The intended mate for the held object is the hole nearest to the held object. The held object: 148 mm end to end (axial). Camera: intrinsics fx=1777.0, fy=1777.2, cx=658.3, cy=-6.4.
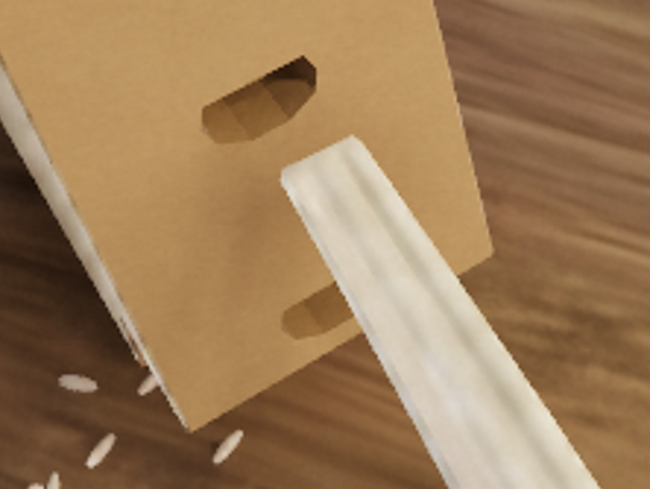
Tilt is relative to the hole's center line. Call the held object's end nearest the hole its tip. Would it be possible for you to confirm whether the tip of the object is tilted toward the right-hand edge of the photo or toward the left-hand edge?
It is tilted toward the right-hand edge.
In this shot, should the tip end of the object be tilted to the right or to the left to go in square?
It should be tilted to the left.
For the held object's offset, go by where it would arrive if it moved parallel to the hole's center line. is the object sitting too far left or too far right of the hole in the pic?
too far right
